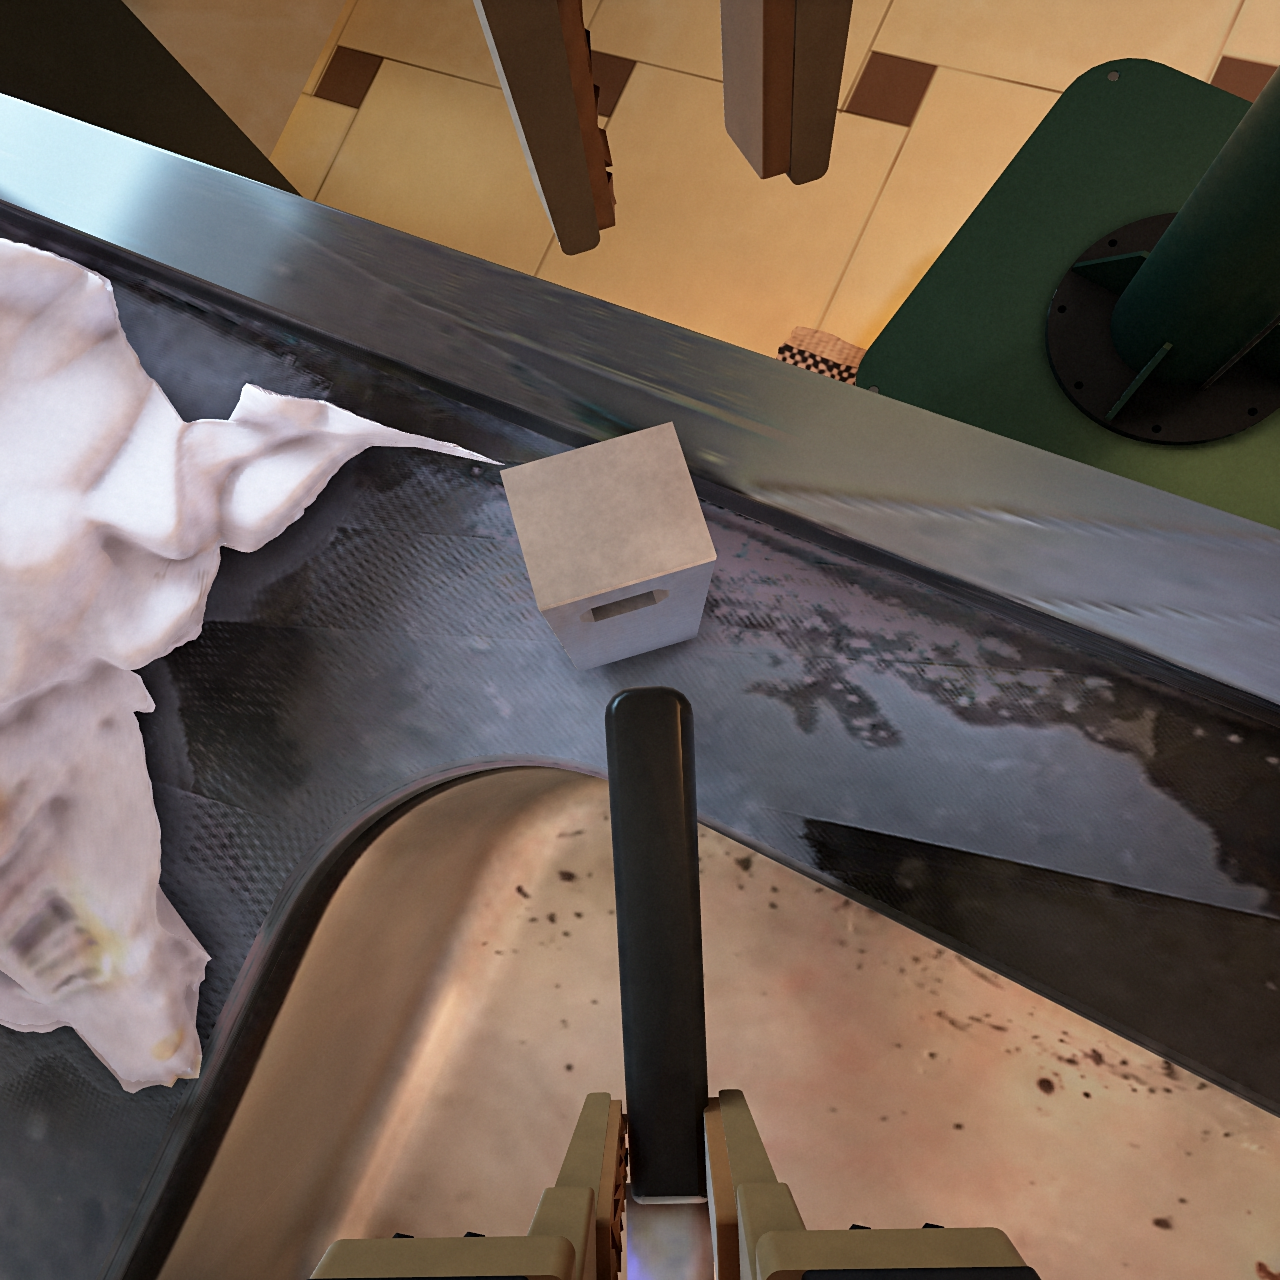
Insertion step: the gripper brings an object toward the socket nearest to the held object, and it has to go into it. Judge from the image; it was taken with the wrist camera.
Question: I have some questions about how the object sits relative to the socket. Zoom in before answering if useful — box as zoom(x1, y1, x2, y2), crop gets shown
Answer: zoom(500, 440, 1060, 1000)
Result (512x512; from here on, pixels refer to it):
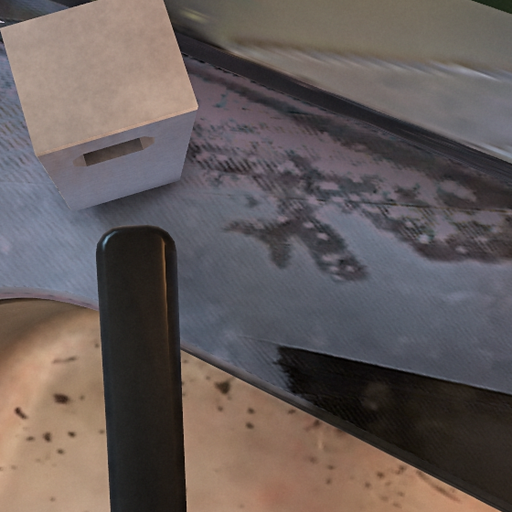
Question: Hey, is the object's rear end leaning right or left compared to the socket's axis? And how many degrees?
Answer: Left, 14°
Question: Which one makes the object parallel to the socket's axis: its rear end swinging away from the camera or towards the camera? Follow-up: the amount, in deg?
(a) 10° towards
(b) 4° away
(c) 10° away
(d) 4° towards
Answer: b
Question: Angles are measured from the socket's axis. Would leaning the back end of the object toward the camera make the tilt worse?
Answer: Yes
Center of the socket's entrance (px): [114, 152]
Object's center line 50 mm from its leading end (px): [145, 466]
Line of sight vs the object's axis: 79°
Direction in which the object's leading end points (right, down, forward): [-0.04, -0.97, 0.26]
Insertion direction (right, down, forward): [-0.29, -0.94, 0.19]
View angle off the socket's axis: 76°
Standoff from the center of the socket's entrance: 17.7 mm
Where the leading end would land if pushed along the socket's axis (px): [112, 153]
